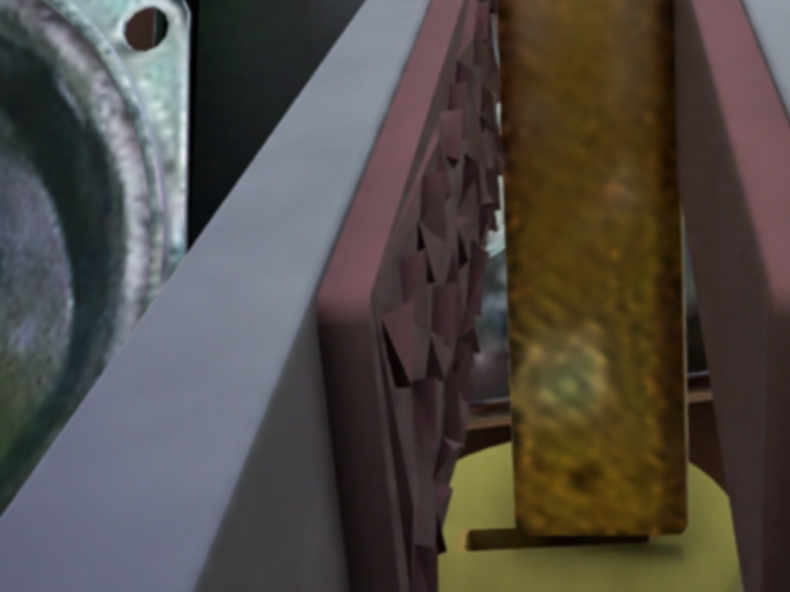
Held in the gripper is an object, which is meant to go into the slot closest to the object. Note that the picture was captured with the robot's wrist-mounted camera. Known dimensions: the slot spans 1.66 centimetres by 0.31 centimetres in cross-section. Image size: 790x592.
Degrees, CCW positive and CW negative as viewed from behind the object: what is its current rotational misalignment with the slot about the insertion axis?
-10°
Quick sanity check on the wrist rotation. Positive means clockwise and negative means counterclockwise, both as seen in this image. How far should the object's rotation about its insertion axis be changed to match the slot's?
-10°
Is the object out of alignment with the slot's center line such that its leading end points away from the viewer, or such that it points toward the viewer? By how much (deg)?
toward, 6°
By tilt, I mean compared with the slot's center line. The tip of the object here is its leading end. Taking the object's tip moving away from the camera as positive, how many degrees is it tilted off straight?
-6°
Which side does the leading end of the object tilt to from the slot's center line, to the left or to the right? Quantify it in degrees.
left, 2°
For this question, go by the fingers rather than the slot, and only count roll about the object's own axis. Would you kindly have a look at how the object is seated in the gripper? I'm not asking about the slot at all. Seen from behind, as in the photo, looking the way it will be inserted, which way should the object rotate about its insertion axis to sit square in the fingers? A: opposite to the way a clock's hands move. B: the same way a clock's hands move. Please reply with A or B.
A
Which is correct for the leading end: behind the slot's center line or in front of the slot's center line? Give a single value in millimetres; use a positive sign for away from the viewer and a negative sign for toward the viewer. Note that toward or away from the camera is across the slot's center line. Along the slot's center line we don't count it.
-1.9
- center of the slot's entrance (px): [557, 536]
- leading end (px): [599, 537]
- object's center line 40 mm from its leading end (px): [585, 92]
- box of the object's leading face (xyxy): [514, 525, 686, 549]
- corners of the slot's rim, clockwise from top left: [467, 530], [648, 521], [650, 542], [464, 551]
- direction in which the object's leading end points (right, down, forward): [0.03, 0.97, 0.23]
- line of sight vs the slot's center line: 53°
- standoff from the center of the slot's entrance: 0.9 mm
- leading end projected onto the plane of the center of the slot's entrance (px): [600, 545]
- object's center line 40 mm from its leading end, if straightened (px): [570, 106]
